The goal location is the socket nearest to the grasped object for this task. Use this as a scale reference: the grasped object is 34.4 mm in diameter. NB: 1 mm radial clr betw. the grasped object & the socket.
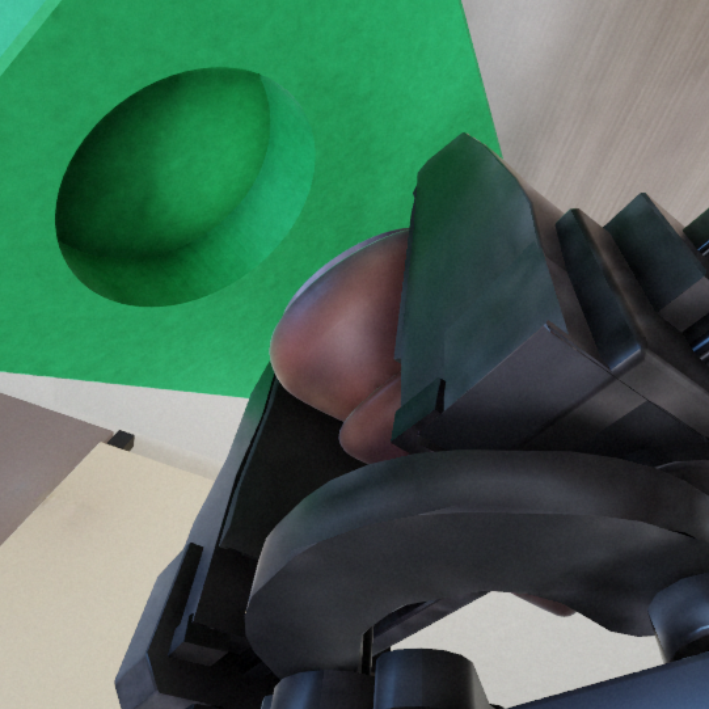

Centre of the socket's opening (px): (205, 203)
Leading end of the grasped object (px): (361, 289)
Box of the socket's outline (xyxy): [56, 67, 315, 306]
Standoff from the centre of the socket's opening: 17.2 mm
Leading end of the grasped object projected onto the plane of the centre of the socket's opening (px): (293, 222)

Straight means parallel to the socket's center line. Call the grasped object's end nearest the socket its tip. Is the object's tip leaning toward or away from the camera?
It's leaning toward the camera.

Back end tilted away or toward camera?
away

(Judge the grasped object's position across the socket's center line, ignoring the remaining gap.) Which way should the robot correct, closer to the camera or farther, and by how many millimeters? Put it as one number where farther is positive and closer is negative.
-16.4 mm

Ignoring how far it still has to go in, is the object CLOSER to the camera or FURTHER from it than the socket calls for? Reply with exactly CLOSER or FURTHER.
FURTHER
